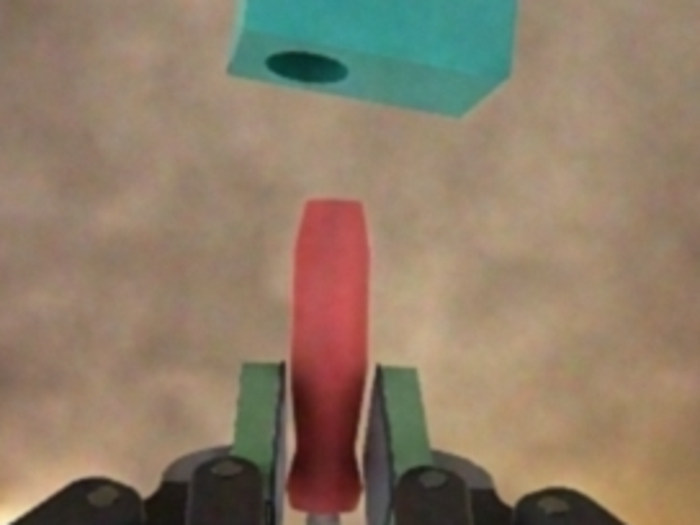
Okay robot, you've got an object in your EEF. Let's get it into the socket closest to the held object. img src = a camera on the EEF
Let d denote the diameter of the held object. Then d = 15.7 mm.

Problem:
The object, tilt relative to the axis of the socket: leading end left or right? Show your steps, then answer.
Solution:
Leading end at [334, 202]
50 mm back along its center line: [326, 448]
If it were straight, that would be at [304, 448]
The difference has a component of 21.9 px right
At about 4.98 px/mm, that's 21.9 / 4.98 = 4.4 mm
Its rear end leans asin(4.4 / 50) = 5° that way, so its leading end points left
Answer: left
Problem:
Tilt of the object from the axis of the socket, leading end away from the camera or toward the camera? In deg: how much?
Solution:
7° toward
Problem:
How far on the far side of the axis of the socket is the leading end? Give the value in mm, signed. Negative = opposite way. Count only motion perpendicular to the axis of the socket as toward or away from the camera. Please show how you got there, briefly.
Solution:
Leading end at [334, 202], socket at [306, 68]
Gap along the axis ≈ 25.0 mm
Pushed straight in, it lands at [348, 84]
Its miss has a component of 10.4 px away from the camera
Scale that way ≈ 1.72 px/mm
Offset = 10.4 / 1.72 = 6.0 mm
Answer: 6.0
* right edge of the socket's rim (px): [349, 73]
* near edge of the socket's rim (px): [307, 52]
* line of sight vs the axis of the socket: 70°
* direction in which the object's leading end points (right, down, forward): [0.03, -1.00, -0.01]
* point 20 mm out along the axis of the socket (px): [294, 165]
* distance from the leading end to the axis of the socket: 10.6 mm
